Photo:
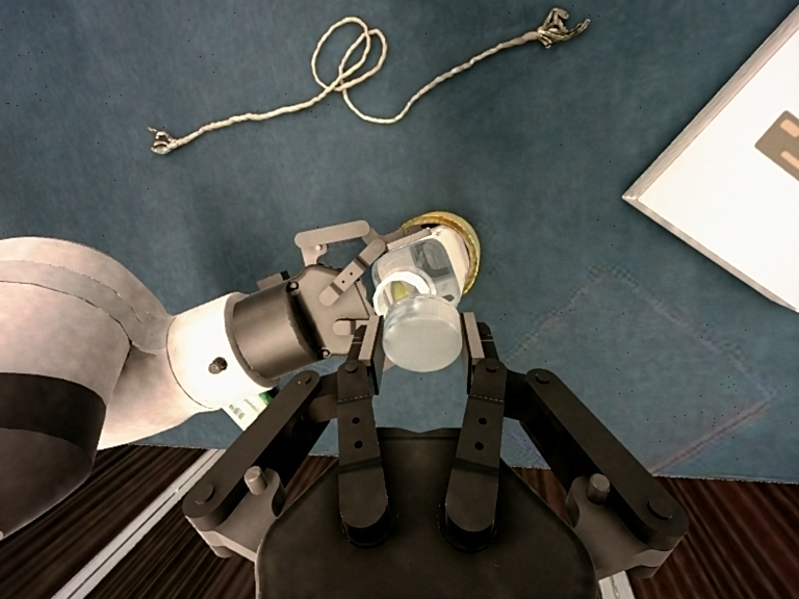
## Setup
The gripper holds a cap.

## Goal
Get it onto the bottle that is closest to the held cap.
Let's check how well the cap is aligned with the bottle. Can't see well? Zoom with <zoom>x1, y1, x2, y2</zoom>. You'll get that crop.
<zoom>350, 220, 550, 420</zoom>
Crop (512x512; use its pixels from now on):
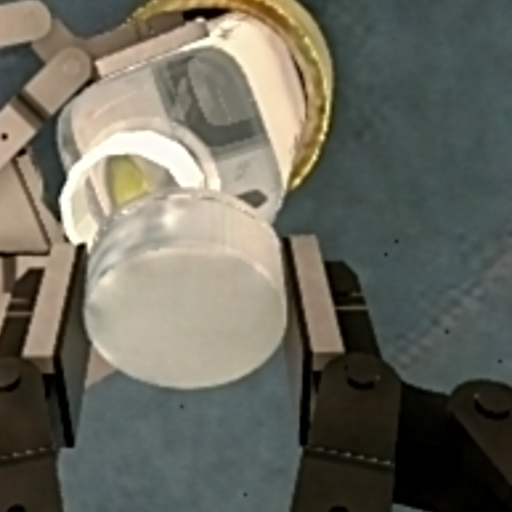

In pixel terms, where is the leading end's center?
(184, 262)

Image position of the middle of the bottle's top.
(127, 213)

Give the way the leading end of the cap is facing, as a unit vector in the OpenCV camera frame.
[0.06, -0.61, 0.79]

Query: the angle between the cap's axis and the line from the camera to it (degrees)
42°

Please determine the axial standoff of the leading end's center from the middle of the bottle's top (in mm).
26 mm

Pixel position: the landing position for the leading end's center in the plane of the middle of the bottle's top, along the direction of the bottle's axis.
(205, 221)

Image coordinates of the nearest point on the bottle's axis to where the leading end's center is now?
(97, 252)

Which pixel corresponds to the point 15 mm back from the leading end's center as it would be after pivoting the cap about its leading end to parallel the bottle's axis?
(170, 291)

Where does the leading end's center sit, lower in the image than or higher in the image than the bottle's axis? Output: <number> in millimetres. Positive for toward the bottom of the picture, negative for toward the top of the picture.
0

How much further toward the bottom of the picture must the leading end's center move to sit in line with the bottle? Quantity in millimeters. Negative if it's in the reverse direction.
0

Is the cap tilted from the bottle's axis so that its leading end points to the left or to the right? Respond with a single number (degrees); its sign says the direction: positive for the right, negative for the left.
-10

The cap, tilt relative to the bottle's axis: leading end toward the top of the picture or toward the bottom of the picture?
up

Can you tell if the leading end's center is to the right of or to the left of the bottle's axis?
right

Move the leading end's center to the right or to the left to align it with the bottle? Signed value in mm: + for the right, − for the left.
-20
